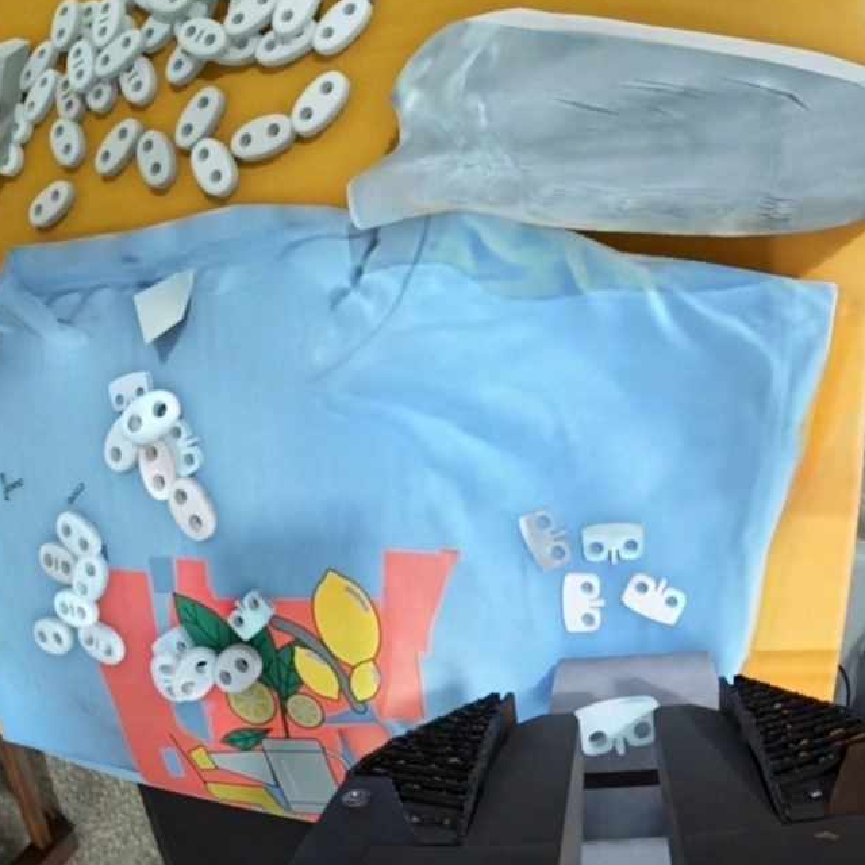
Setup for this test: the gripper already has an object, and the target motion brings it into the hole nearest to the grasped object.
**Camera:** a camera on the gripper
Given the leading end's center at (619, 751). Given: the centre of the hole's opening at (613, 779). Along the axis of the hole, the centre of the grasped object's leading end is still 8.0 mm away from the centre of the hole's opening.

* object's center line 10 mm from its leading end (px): (616, 711)
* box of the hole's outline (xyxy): [565, 768, 660, 790]
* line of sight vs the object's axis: 60°
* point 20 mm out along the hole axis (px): (606, 705)
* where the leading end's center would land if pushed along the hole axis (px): (622, 779)
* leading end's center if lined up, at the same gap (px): (610, 751)
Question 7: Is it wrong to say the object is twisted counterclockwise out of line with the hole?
No
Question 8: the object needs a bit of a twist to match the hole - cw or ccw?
cw
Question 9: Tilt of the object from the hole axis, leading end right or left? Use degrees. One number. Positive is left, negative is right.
+1
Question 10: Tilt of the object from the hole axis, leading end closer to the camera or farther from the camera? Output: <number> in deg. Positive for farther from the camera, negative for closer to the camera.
-3
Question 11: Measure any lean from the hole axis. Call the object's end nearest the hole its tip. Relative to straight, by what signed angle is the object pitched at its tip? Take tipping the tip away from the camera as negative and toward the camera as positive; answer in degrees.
+3°
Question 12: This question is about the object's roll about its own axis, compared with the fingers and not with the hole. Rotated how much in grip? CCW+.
+15°
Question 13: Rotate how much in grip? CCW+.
-15°
